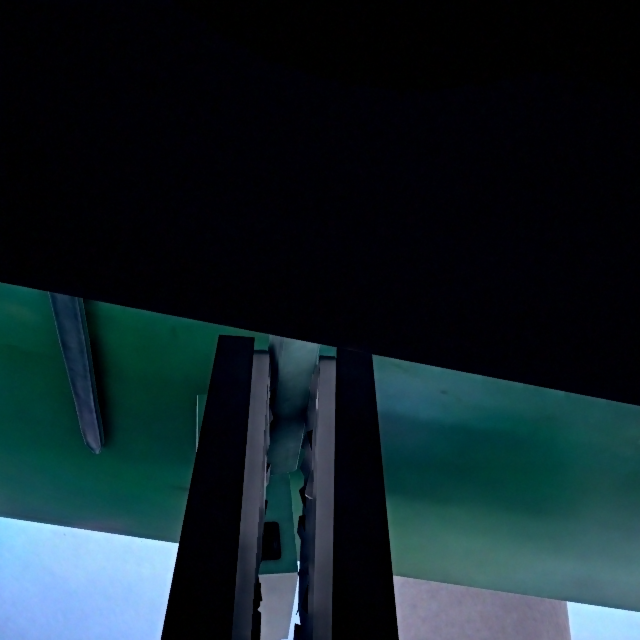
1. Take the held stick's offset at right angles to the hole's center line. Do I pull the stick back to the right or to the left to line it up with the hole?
left
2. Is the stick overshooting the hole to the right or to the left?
right
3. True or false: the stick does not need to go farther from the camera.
False
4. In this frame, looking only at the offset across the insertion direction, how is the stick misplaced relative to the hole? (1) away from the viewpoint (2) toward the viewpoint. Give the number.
2
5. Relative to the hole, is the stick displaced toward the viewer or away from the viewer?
Toward the viewer
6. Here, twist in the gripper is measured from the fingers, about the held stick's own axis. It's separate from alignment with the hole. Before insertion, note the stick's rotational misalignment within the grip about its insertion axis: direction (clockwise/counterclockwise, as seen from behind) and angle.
Counterclockwise, 15.4°
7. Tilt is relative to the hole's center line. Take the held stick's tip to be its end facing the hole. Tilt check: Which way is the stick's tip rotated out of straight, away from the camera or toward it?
The tip is rotated 4.1° away from the camera.
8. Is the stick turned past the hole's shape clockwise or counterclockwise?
counterclockwise
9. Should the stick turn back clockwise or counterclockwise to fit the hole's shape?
clockwise
